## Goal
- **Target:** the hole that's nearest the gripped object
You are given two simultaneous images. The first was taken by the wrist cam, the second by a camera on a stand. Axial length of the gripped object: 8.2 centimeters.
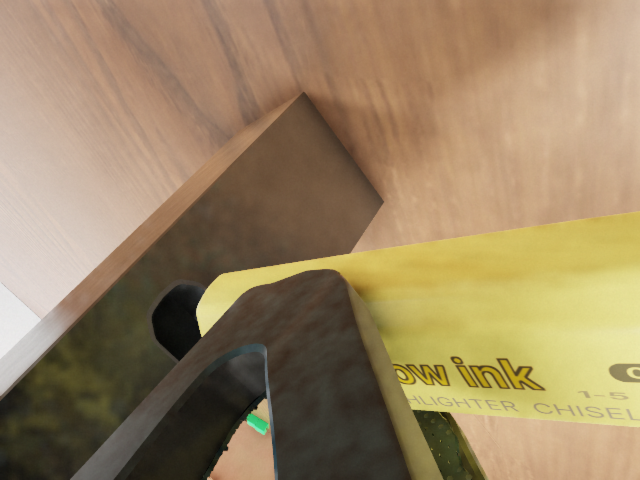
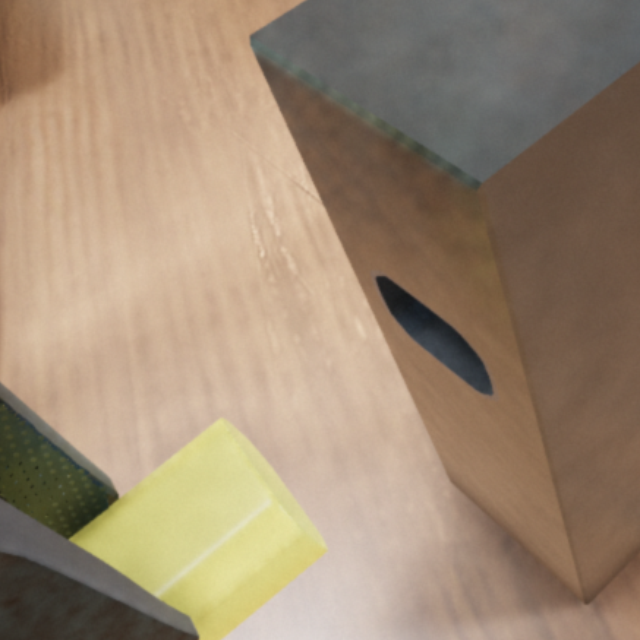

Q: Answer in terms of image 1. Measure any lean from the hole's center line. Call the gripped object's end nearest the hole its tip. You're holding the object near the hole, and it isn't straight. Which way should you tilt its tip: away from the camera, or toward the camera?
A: away
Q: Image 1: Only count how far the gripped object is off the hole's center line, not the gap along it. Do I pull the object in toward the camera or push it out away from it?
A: Push it out away from the camera, 7.3 mm.
